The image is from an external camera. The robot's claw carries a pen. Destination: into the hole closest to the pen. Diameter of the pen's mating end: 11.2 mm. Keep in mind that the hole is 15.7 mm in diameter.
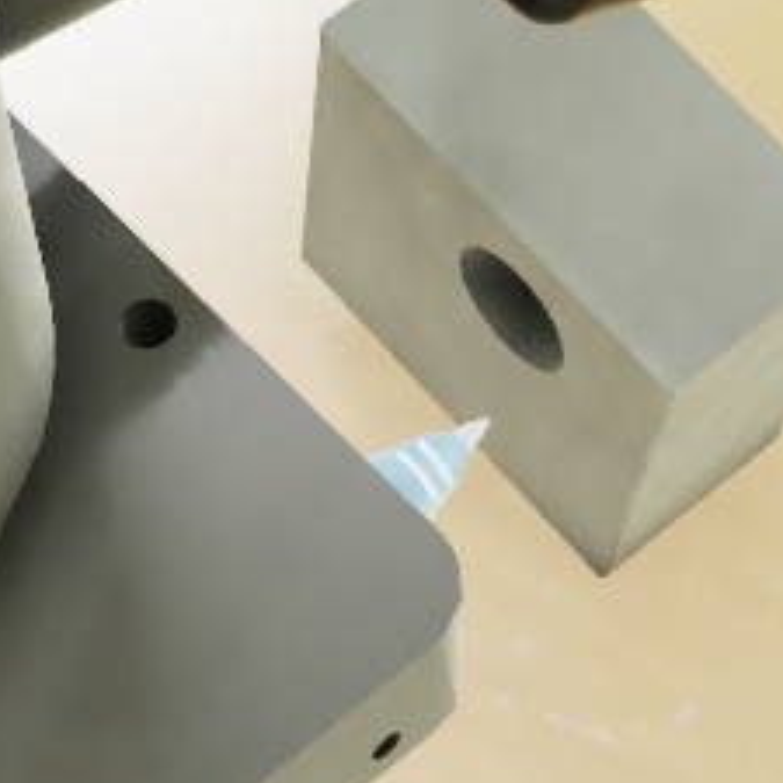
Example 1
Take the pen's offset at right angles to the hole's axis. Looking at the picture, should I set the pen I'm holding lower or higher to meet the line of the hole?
higher

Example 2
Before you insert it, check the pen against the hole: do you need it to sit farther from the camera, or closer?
Closer

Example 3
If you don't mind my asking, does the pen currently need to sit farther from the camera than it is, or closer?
closer
